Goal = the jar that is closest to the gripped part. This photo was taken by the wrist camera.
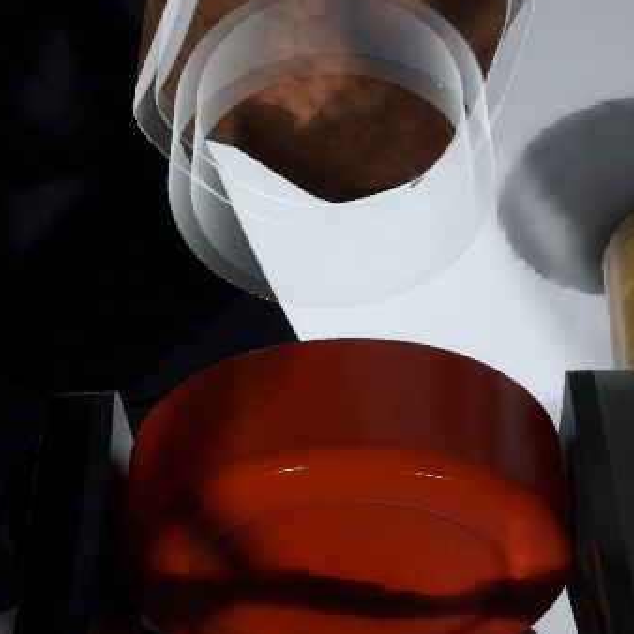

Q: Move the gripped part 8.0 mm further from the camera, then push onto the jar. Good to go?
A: Not yet. That move goes the wrong way. Tilt the gripped part's back end 7° nearer to the camera, pivoting on its leading end. Shift the gripped part 8.0 mm nearer to the camera. Then slide it straight on.
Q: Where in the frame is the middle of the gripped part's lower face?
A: x=344, y=468
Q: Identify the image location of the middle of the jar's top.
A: x=331, y=192
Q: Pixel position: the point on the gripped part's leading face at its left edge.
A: x=130, y=474
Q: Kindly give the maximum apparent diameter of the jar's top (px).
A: 328 px
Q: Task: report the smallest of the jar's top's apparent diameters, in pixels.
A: 255 px
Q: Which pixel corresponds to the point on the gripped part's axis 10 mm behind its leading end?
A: x=347, y=553
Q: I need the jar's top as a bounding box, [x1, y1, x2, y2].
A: [168, 54, 496, 309]
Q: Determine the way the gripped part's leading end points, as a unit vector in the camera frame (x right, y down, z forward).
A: [0.00, -0.79, 0.62]
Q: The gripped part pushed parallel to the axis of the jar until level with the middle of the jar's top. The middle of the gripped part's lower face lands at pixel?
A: x=337, y=243
